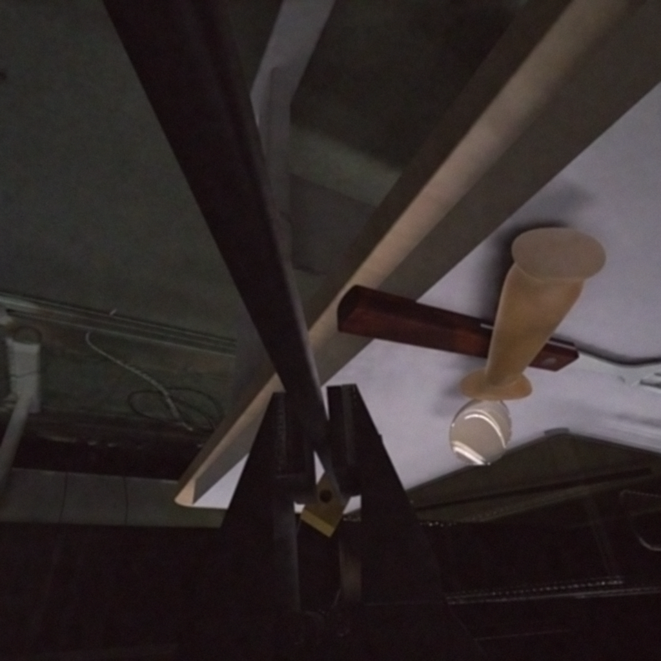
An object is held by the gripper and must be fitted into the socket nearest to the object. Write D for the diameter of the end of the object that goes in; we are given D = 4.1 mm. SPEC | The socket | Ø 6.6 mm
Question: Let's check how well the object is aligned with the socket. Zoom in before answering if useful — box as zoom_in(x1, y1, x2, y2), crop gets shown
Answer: zoom_in(310, 440, 410, 540)
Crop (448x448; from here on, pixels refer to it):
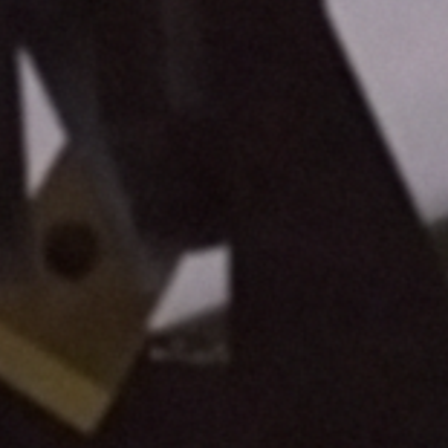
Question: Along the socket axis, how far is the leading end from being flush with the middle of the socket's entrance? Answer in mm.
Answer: Unclear when looking along the axis: about 0 to 12 mm. A look from the side would settle it.
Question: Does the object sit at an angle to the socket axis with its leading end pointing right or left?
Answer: Right
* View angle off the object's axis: 7°
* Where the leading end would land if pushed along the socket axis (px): (147, 278)
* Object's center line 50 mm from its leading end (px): (124, 200)
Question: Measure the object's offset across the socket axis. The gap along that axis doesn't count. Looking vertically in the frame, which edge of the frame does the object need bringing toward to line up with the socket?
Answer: The top edge
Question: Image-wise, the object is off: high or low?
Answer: Low
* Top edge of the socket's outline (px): (71, 218)
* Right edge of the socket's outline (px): (100, 249)
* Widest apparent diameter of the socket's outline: 61 px
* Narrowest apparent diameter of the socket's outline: 58 px
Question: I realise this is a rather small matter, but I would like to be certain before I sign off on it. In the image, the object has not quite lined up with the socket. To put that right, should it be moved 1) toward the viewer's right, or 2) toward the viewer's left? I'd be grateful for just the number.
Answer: 2
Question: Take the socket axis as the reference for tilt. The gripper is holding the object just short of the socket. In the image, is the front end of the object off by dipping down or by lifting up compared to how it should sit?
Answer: up
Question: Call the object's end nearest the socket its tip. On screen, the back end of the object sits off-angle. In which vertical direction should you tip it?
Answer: Up
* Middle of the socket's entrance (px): (71, 248)
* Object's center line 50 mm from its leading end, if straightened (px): (223, 144)
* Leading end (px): (149, 274)
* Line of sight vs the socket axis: 14°
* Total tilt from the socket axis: 12°
